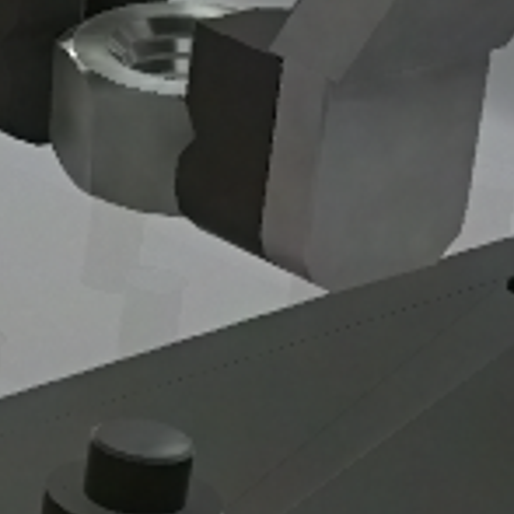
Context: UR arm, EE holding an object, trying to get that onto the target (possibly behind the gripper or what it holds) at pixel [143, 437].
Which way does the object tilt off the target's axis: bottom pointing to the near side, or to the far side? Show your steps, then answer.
If it were straight, the object would be seen about 69° from end-on
It's seen about 65° from end-on
Its top leans 69 - 65 = 4° to the near side, so its bottom points to the far side
Final answer: Far side
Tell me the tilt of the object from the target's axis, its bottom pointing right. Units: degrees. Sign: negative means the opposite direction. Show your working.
Bottom at x=182, y=168
10 mm back along its center line: x=189, y=50
If it were straight, that would be at x=200, y=48
The difference has a component of 10.1 px left
At about 12.92 px/mm, that's 10.1 / 12.92 = 0.8 mm
Its top leans asin(0.8 / 10) = 5° that way, so its bottom points right
Final answer: 5
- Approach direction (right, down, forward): [-0.14, 0.91, 0.39]
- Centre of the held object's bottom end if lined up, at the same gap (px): x=184, y=164
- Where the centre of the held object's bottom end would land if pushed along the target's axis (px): x=141, y=441
